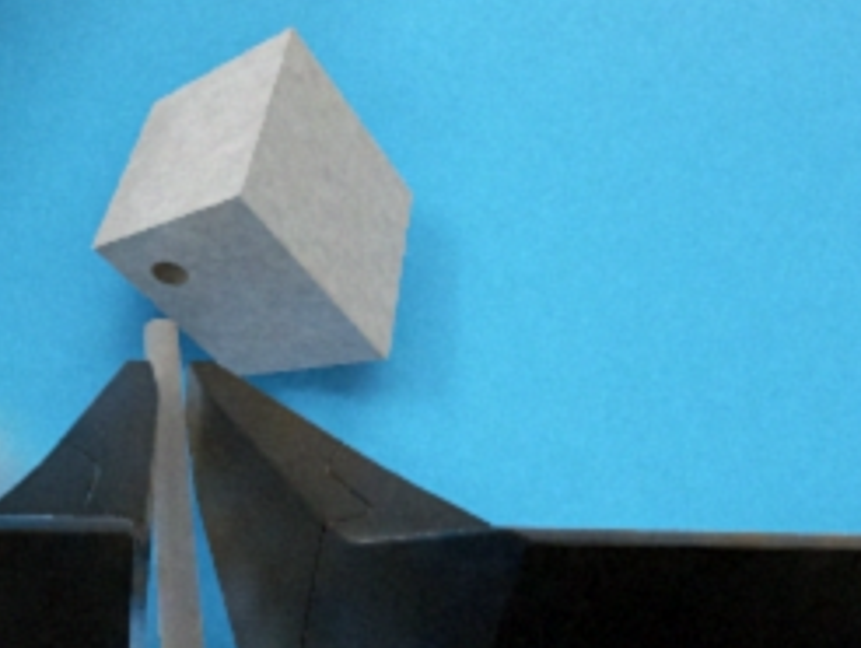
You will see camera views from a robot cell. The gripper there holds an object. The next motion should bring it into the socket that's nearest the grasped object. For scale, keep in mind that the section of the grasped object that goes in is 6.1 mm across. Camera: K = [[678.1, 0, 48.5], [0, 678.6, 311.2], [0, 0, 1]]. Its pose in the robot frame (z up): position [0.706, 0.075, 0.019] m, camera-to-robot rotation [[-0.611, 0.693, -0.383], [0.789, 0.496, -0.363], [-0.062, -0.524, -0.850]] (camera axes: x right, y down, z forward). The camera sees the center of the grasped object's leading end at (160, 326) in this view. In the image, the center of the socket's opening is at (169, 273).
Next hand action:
Swing the object's rear end 19° left and 5° away from the camera, pivoting on its leading end. Move the object 1.5 mm left and 3.9 mm toward the camera. Then slide it straight in.
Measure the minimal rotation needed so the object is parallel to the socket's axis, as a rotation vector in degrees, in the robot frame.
[-1, 3, -19]
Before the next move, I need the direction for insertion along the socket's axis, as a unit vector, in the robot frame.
[-0.96, -0.29, 0.00]
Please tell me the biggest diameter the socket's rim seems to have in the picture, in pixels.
39 px
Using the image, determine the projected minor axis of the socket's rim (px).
22 px
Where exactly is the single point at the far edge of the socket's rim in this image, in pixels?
(166, 284)
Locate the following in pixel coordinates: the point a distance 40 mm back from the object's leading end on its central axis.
(176, 550)
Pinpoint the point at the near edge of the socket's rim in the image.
(173, 262)
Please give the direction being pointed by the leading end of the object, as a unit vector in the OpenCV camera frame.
[0.03, -0.82, 0.57]
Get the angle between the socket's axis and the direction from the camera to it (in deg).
55°
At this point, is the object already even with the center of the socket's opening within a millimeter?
No
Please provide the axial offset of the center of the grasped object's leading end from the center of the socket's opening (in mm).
8.9 mm
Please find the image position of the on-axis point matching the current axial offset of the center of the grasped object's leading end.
(155, 313)
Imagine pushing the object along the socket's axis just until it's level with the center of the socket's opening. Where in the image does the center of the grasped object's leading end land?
(173, 287)
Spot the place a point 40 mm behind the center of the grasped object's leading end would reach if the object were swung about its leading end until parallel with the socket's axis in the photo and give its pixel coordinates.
(87, 537)
